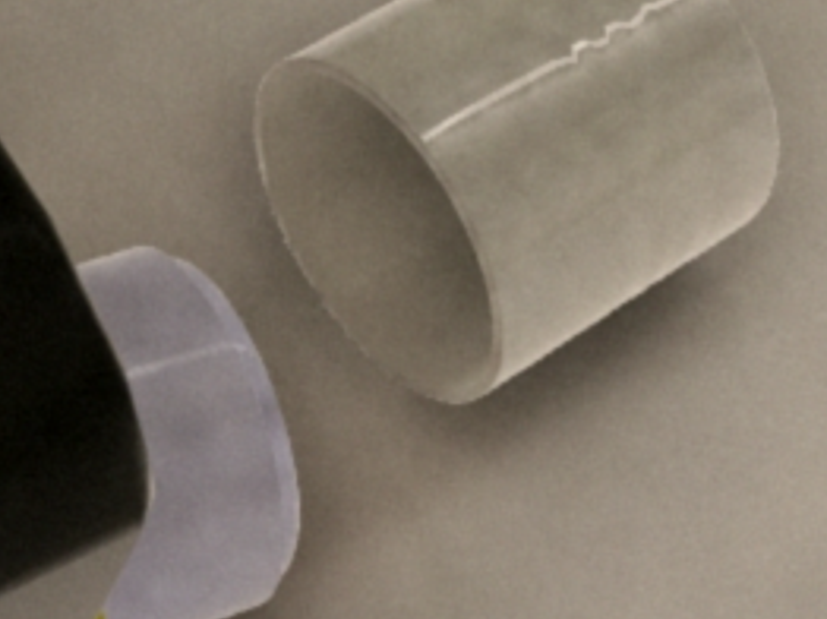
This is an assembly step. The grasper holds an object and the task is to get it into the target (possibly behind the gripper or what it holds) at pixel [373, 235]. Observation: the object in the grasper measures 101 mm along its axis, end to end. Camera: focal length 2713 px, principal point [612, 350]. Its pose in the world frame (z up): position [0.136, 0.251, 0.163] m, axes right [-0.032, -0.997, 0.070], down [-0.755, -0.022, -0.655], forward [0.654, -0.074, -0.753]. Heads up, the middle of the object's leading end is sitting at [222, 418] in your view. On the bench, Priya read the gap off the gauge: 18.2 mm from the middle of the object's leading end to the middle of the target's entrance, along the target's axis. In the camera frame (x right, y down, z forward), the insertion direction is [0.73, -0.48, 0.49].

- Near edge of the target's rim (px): [445, 188]
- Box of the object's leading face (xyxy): [146, 254, 303, 579]
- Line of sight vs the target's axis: 64°
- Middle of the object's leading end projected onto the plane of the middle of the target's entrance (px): [416, 297]
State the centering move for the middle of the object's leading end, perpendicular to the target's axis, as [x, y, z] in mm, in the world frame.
[3.8, 3.3, 2.7]
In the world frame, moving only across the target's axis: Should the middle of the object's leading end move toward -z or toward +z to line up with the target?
+z
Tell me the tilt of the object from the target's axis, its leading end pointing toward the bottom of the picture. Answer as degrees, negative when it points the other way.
12
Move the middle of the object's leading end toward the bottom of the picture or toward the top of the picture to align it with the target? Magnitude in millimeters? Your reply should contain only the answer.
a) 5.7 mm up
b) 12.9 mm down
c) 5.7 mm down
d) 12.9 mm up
a
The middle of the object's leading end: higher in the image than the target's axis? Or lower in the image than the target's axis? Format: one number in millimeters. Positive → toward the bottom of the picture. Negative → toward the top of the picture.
5.7
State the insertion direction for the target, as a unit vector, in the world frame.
[0.66, -0.75, 0.00]
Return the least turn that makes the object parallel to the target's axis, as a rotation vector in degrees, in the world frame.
[-4, -4, 11]
